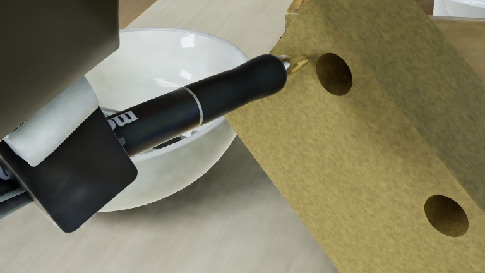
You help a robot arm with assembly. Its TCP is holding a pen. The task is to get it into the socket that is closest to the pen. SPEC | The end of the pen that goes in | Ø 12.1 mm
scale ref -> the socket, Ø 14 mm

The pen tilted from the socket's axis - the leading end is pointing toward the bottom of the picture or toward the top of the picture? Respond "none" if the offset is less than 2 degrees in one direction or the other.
down
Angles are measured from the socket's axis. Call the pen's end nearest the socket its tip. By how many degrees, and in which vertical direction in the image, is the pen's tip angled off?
4° down
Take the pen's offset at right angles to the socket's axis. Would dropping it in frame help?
Yes
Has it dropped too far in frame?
No
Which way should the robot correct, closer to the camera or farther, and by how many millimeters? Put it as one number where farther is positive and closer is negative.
-5.0 mm
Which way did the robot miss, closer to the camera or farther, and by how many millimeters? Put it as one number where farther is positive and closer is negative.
+5.0 mm
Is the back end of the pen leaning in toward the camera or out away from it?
toward
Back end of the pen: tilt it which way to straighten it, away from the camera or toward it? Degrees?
Away from the camera, 2°
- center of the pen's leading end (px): (306, 58)
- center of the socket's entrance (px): (333, 74)
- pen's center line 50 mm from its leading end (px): (177, 112)
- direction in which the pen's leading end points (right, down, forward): [0.73, -0.36, 0.58]
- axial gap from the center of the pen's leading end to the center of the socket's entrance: 2.1 mm
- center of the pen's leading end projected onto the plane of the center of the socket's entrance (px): (310, 56)
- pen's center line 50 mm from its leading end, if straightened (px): (180, 126)
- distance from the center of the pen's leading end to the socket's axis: 9.9 mm
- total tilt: 5 degrees
